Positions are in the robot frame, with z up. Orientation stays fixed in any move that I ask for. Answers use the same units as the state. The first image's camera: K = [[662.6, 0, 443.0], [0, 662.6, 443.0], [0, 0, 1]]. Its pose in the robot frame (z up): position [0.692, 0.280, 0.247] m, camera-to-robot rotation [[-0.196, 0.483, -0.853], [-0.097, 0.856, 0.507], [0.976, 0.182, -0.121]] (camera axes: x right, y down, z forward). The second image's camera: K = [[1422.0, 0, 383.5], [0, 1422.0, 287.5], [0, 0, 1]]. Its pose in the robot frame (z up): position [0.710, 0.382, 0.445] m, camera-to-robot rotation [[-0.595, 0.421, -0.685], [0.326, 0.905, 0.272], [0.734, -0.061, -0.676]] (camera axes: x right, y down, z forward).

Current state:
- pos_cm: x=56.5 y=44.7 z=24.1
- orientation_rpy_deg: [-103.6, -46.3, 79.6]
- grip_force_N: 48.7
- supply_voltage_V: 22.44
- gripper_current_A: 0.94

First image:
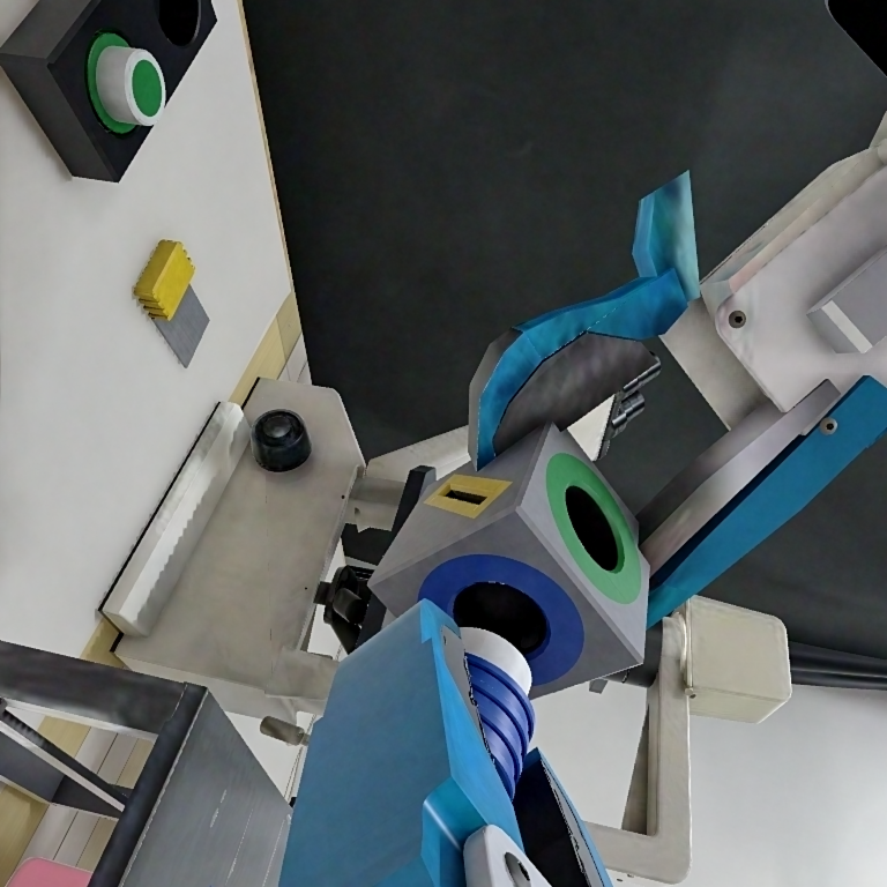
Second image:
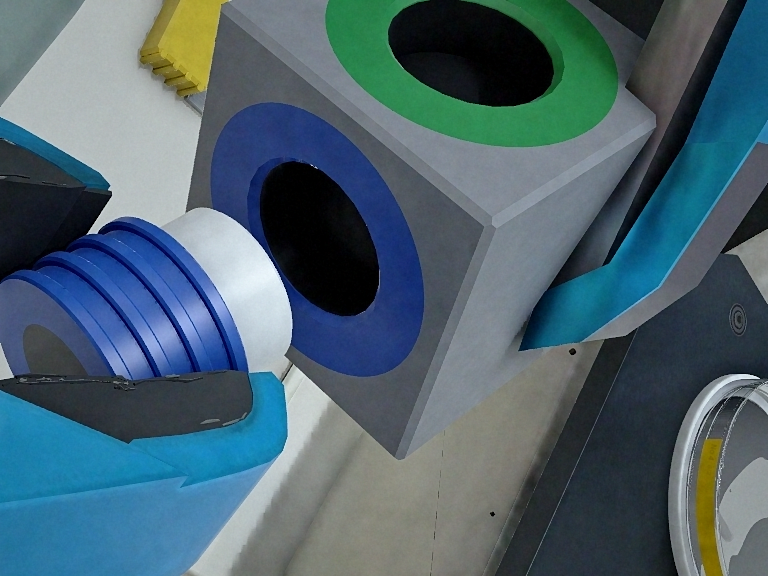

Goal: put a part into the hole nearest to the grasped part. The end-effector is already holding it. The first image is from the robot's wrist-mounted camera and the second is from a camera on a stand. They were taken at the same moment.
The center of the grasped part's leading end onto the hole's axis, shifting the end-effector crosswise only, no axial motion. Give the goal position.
x=56.5 y=44.7 z=24.1
